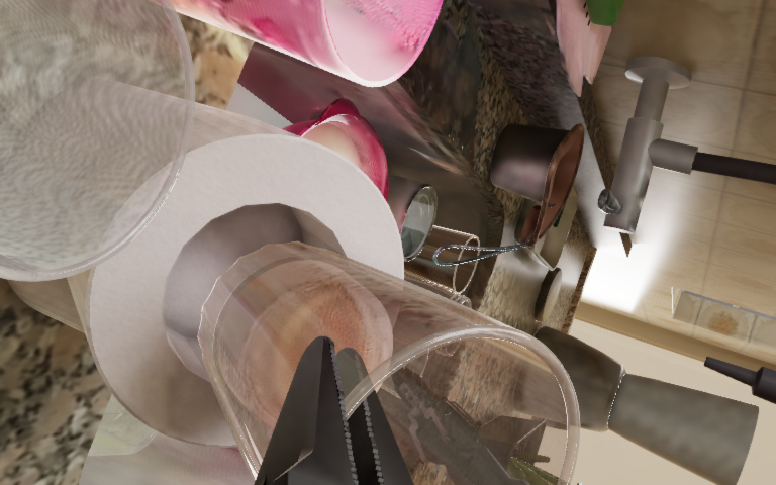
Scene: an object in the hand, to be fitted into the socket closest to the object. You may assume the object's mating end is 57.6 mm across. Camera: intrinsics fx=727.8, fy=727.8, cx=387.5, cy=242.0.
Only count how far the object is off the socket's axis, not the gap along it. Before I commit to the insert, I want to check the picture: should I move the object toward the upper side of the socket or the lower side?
Move it toward the upper side in the picture.

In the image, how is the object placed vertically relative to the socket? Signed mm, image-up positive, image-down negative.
-5.8 mm

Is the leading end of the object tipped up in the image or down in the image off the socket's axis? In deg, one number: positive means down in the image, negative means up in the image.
0

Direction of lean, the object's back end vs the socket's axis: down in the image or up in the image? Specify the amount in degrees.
0°

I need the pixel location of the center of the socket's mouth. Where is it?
(262, 298)

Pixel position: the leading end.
(279, 320)

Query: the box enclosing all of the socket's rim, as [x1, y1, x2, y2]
[160, 204, 351, 388]

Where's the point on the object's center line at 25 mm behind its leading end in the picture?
(313, 352)

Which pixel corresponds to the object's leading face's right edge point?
(354, 305)

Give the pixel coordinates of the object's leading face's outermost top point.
(275, 240)

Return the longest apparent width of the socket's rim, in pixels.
198

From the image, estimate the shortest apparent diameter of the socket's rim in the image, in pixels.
174

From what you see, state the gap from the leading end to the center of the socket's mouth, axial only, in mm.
5.4

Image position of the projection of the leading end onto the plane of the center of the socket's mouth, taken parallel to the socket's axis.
(273, 314)

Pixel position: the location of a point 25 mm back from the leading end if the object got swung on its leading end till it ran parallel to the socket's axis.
(312, 353)
